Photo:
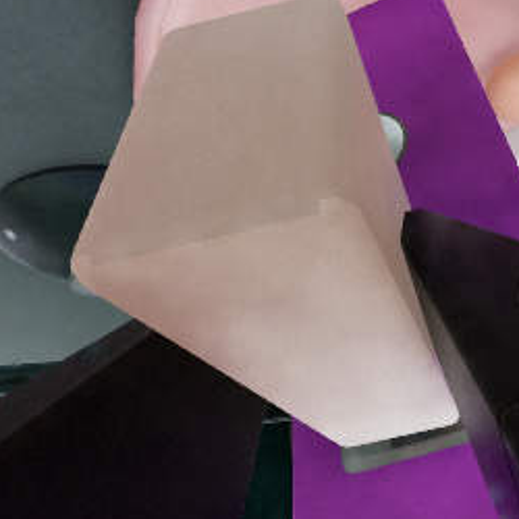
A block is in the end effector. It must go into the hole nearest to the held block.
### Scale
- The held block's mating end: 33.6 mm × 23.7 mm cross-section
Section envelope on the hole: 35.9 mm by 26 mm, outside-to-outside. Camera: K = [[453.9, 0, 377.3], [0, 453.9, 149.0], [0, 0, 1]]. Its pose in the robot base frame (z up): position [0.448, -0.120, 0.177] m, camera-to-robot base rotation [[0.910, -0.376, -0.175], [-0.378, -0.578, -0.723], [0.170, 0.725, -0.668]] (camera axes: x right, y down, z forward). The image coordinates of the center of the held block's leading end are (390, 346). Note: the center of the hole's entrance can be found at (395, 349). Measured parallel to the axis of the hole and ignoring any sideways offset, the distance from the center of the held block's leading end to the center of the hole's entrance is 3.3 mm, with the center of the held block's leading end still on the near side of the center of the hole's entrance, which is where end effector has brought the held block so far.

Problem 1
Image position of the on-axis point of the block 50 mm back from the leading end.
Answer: (308, 214)

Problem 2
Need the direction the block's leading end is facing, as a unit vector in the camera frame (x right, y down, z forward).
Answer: [0.24, 0.66, 0.71]

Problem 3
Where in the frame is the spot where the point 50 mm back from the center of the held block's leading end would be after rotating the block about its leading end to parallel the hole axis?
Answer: (253, 245)

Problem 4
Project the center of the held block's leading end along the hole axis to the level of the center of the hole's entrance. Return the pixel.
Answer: (396, 350)

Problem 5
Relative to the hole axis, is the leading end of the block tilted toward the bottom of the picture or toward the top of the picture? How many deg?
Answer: Down, 3.9°

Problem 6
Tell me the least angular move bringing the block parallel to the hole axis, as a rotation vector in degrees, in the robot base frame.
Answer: [2, 0, 9]

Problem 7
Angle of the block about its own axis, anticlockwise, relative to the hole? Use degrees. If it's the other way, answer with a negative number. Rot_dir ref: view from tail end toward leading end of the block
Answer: -0.9

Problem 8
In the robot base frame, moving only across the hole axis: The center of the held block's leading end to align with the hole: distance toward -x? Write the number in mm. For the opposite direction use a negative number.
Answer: +0.1

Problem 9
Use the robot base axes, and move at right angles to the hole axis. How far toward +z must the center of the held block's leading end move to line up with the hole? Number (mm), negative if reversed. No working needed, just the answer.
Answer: -0.4

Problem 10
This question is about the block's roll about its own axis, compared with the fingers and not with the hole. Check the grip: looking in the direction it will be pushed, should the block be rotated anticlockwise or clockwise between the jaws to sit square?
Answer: It should be rotated anticlockwise between the jaws.

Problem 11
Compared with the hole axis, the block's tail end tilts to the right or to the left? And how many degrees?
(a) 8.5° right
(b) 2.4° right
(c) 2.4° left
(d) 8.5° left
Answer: a

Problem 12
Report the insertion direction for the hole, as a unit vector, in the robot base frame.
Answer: [0.00, -1.00, 0.00]

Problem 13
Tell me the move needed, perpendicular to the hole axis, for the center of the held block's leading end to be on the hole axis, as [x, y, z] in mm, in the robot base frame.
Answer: [-0.1, 0.0, -0.4]
